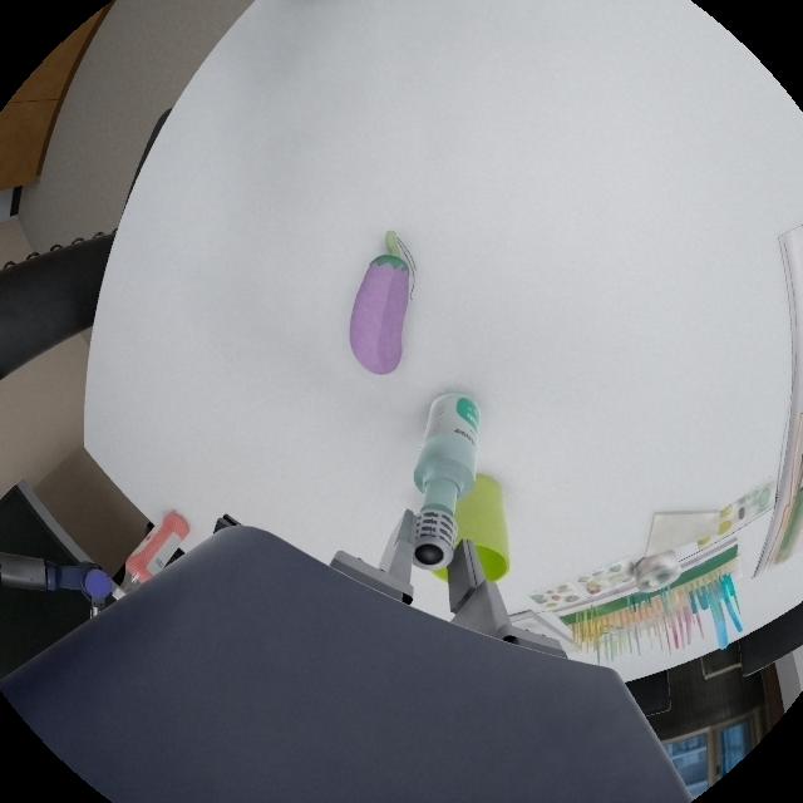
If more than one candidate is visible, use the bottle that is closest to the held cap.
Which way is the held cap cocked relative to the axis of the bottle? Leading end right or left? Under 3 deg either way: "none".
none

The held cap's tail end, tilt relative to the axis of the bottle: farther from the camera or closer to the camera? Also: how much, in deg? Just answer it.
closer, 14.2 deg

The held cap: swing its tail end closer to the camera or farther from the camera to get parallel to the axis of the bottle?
farther

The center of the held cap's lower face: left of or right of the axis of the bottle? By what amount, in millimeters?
left, 0.2 mm

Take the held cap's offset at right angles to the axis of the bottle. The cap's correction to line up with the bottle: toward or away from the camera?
Toward
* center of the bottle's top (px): (436, 514)
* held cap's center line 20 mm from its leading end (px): (430, 550)
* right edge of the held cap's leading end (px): (456, 532)
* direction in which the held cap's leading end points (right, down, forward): [0.18, -0.28, 0.94]
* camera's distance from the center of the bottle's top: 20.4 cm
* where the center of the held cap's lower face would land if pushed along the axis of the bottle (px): (435, 518)
